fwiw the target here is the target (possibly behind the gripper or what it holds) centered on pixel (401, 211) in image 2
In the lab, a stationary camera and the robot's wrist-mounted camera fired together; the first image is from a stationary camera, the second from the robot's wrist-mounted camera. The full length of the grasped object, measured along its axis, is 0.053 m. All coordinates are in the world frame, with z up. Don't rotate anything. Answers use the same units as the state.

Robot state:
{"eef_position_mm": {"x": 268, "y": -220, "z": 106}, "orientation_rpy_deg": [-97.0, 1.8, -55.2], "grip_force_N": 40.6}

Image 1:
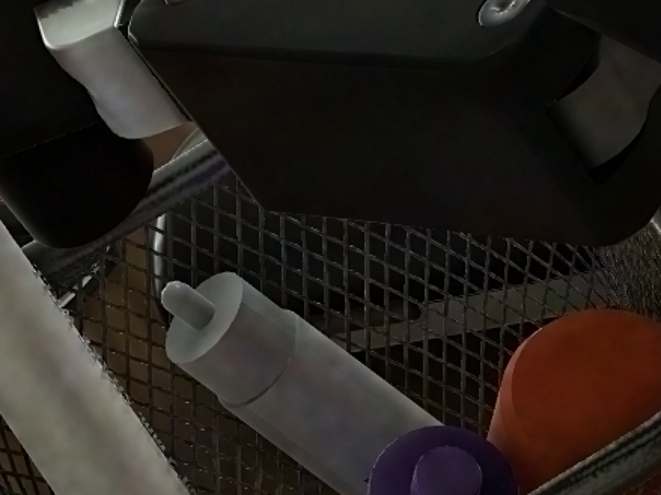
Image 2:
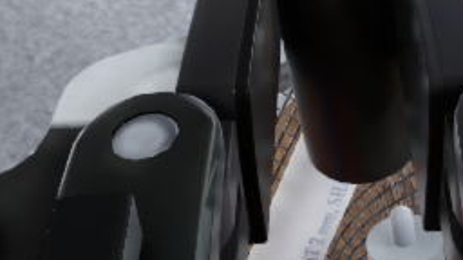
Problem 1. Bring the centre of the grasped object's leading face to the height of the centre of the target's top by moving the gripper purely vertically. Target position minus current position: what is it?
{"x": 0, "y": 0, "z": -23}
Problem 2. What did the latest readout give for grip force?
40.6 N
